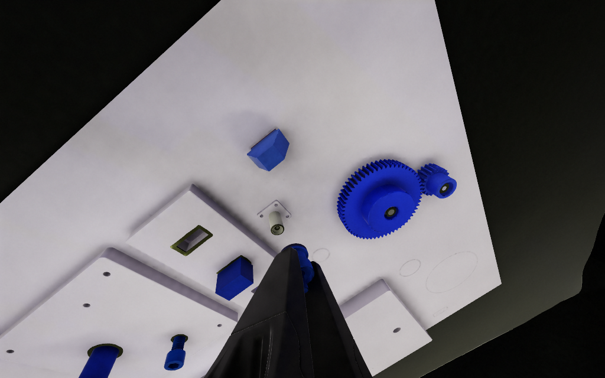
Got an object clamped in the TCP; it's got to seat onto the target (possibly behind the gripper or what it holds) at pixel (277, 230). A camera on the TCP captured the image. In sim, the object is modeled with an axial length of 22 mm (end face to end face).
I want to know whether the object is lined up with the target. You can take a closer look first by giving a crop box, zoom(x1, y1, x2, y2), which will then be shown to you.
zoom(230, 190, 340, 300)
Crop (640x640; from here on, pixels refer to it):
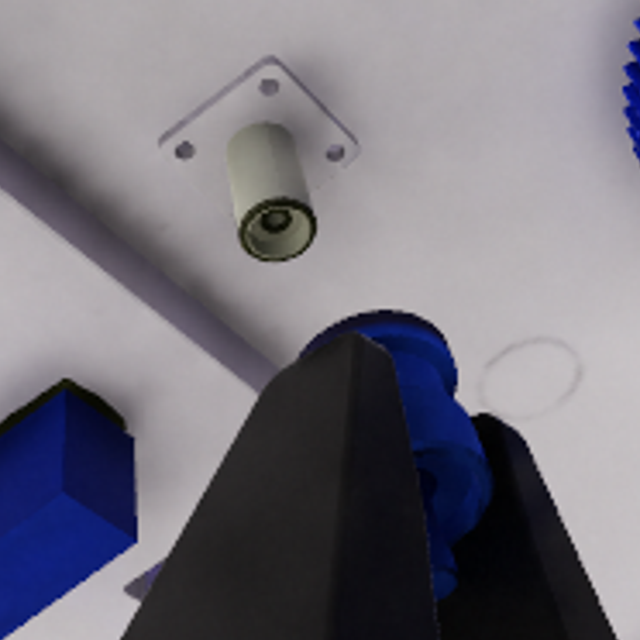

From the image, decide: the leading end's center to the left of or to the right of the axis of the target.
Right

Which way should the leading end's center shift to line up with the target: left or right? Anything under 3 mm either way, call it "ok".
Left

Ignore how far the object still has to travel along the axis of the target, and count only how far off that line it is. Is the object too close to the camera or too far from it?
Too close
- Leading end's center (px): [369, 369]
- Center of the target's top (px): [278, 233]
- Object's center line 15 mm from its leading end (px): [411, 506]
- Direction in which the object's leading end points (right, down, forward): [-0.25, -0.46, 0.85]
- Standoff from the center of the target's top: 25.6 mm
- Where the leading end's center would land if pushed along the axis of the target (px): [322, 195]
